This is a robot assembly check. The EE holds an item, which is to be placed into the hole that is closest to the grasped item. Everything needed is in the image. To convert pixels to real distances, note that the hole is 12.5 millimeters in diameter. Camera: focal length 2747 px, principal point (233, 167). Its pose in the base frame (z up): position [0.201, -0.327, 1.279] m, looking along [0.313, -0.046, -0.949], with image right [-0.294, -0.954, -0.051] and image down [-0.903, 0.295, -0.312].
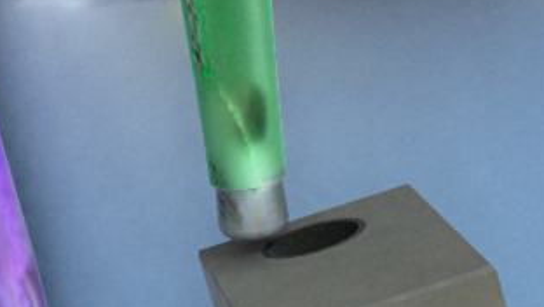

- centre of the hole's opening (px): (314, 238)
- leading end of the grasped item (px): (254, 233)
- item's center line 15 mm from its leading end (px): (241, 127)
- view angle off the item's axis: 71.2 degrees
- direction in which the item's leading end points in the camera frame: [0.12, 0.95, 0.30]
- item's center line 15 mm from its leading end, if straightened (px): (224, 129)
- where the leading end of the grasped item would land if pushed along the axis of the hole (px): (259, 250)

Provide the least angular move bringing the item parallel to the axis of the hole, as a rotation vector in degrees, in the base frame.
[-5, 4, 7]

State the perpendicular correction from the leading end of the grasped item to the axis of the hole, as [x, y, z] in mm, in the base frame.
[-1.1, -7.4, 1.7]

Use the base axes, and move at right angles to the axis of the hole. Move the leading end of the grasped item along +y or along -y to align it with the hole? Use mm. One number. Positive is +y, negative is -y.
-7.4

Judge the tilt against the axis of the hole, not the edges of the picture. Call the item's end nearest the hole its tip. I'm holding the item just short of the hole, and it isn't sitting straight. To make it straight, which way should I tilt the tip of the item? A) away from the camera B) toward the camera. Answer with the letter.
B

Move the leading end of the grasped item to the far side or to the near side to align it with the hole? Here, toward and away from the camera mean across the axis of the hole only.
near side

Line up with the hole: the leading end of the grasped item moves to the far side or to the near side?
near side
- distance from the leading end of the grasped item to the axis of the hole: 7.7 mm
